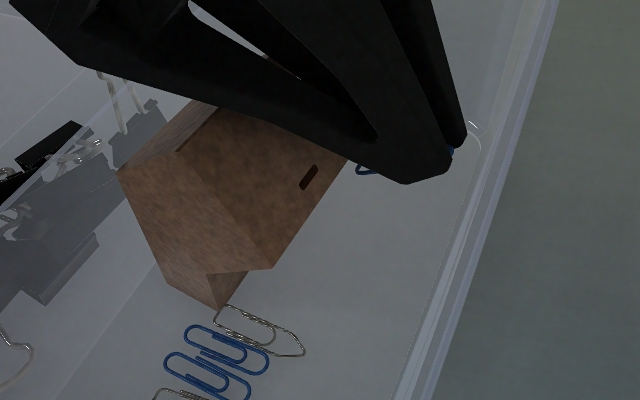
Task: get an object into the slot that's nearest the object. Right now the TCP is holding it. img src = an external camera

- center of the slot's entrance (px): [308, 177]
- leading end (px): [357, 165]
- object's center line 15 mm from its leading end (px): [405, 159]
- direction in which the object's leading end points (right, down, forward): [-0.66, 0.06, 0.74]
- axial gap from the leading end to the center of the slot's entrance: 16.6 mm
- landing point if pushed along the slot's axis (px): [310, 176]
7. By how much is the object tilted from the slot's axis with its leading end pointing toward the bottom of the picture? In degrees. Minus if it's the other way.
-3.4
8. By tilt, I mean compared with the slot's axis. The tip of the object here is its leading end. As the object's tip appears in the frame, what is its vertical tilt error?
Tip tilted up
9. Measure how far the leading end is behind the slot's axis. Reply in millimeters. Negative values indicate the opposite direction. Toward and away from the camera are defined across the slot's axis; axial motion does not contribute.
+0.6
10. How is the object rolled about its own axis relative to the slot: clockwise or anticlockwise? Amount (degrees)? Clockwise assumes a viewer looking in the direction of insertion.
0.4° anticlockwise
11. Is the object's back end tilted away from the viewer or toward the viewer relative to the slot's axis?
toward
